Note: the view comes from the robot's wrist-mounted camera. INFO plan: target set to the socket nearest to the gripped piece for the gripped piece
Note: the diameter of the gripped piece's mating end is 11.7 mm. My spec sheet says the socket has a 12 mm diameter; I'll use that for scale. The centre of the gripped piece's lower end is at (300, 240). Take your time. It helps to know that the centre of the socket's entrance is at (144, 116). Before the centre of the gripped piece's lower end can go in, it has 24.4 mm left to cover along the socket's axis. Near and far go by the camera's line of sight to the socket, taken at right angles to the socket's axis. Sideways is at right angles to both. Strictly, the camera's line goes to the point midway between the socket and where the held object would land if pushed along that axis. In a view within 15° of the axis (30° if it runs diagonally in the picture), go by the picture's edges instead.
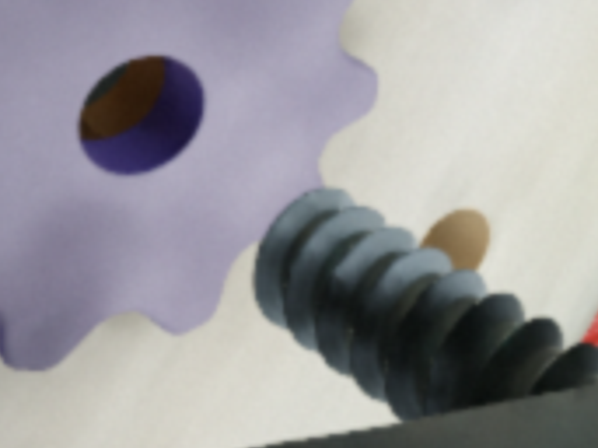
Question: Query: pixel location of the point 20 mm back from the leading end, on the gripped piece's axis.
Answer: (464, 352)
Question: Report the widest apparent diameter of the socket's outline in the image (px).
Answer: 135 px
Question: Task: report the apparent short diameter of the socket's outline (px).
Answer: 107 px
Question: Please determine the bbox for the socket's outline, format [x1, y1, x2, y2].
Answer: [79, 57, 204, 174]
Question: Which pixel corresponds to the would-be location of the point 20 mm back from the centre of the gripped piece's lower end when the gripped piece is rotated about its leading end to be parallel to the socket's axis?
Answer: (446, 362)
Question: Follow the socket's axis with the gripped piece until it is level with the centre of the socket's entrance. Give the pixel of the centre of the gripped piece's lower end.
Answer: (168, 130)
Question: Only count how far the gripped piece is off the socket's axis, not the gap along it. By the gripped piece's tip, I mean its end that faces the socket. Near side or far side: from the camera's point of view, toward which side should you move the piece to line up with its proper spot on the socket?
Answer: Near side
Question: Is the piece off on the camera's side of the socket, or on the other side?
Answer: the other side
